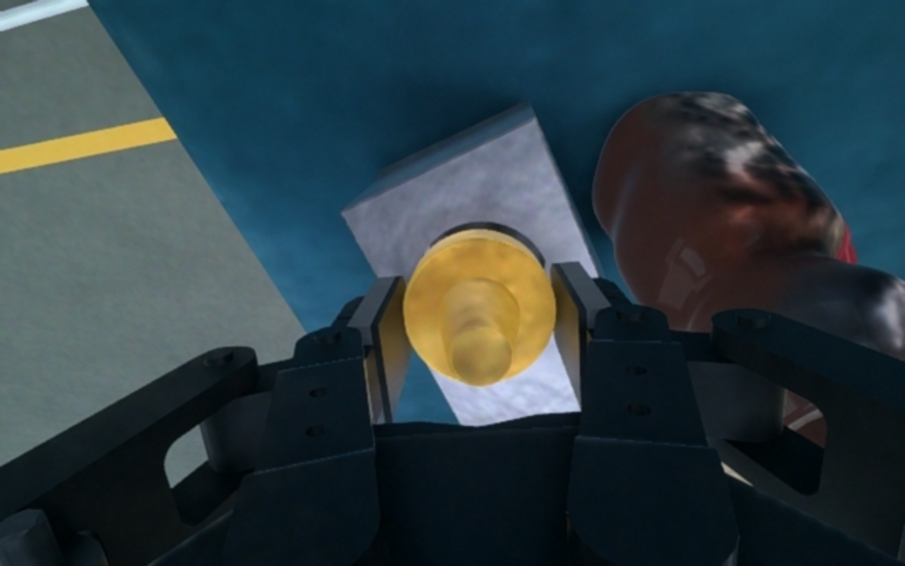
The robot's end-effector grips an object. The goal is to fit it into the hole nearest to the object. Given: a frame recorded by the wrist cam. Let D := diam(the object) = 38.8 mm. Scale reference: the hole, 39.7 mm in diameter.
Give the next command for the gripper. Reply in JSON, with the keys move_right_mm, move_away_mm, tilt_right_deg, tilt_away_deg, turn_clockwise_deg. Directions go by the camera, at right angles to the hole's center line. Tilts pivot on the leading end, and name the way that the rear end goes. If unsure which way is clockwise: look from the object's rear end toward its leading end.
{"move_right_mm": 0.6, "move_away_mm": 0.1, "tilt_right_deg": -3, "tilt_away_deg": 8, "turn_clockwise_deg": 0}
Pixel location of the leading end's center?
(478, 296)
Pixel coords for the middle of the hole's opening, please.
(482, 286)
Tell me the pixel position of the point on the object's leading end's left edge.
(411, 287)
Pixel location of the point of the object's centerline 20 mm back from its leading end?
(479, 319)
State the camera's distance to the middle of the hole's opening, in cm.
15.6 cm
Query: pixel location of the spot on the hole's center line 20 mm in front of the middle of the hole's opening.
(477, 316)
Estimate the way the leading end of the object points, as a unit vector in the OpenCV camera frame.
[0.04, -0.25, 0.97]
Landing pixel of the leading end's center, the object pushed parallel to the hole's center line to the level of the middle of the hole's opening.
(480, 286)
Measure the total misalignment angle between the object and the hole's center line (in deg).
9°
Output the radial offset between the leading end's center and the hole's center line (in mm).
0.6 mm
